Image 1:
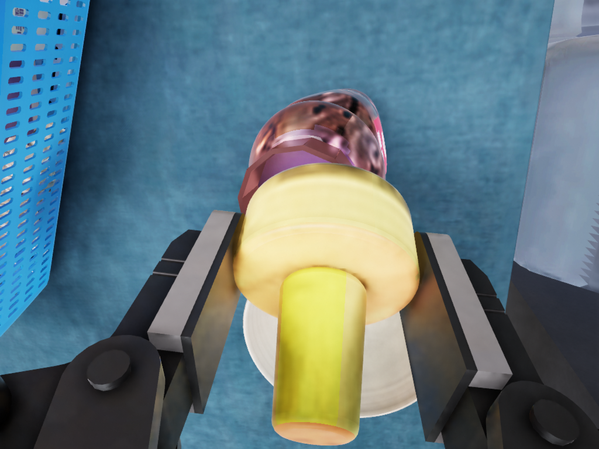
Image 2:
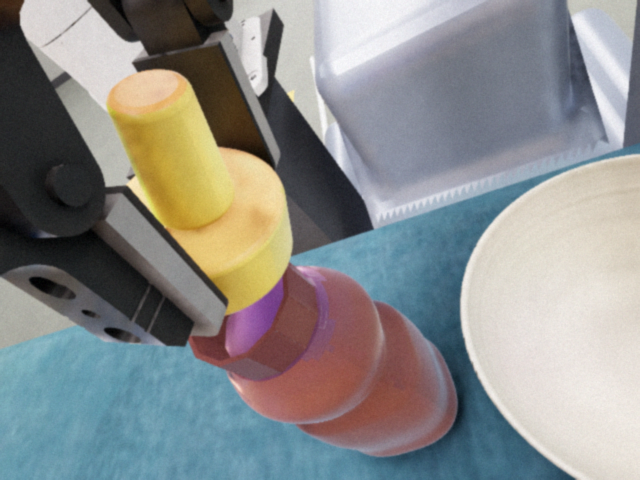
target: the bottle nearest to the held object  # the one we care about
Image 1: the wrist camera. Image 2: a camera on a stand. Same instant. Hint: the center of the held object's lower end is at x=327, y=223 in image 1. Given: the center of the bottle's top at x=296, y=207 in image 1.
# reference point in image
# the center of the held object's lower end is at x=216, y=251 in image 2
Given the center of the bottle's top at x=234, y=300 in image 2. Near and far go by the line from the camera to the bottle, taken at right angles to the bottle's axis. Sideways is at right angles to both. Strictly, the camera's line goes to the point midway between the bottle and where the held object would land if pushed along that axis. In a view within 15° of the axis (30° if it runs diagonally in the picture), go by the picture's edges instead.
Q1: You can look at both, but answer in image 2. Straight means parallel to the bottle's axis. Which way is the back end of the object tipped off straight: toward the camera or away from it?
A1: The back end is tipped toward the camera.
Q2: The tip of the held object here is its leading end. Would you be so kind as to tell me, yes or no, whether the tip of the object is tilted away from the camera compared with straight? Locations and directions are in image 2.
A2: Yes
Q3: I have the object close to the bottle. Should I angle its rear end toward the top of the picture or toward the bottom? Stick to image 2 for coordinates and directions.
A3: Bottom
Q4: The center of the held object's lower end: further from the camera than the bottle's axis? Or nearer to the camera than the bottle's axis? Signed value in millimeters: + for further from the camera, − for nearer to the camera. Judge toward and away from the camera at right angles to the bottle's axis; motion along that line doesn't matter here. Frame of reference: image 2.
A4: +5.3
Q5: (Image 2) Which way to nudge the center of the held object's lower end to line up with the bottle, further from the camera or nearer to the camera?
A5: nearer
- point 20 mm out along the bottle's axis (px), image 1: x=279, y=234
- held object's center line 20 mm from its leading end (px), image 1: x=323, y=291
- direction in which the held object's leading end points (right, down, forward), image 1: [0.10, -0.74, 0.67]
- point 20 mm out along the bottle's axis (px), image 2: x=179, y=268
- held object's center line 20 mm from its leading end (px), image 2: x=194, y=200
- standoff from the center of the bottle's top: 10.2 mm
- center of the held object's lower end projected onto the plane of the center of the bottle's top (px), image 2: x=240, y=268
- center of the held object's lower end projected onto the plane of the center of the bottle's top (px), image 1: x=331, y=210
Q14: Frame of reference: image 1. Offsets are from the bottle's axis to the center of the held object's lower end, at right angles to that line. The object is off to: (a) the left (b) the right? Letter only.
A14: b
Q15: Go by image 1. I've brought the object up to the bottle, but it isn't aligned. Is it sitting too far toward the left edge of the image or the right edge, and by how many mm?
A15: The right edge, 9.3 mm
